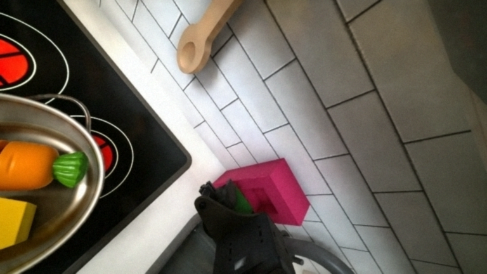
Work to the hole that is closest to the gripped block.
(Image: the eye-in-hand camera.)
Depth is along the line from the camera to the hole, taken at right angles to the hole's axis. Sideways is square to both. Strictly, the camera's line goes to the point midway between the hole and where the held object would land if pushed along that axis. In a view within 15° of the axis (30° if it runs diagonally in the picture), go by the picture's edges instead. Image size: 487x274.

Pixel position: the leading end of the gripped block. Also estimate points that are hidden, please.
(232, 200)

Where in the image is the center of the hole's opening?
(258, 200)

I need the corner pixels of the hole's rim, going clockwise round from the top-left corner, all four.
(240, 189), (263, 187), (278, 213), (255, 212)

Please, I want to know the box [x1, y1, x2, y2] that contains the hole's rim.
[240, 187, 278, 213]

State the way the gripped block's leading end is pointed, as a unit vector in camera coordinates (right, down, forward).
[0.34, -0.44, 0.83]

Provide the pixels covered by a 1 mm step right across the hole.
0.9

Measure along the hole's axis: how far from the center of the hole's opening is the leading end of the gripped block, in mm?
23 mm

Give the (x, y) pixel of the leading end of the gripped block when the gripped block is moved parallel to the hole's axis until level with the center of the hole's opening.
(243, 188)

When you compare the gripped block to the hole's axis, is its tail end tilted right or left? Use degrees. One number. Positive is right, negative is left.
12

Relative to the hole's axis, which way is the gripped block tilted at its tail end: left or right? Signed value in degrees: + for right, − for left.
12

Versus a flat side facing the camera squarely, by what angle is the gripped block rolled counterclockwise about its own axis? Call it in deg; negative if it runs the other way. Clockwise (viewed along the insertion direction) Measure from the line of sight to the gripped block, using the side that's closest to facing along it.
-32

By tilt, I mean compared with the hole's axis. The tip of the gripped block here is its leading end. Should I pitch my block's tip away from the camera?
No.

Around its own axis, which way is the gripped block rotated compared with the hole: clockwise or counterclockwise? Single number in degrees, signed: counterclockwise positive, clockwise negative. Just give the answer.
1

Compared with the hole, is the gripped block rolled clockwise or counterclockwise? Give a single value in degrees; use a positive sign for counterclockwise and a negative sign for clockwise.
1

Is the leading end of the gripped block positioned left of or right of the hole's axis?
left
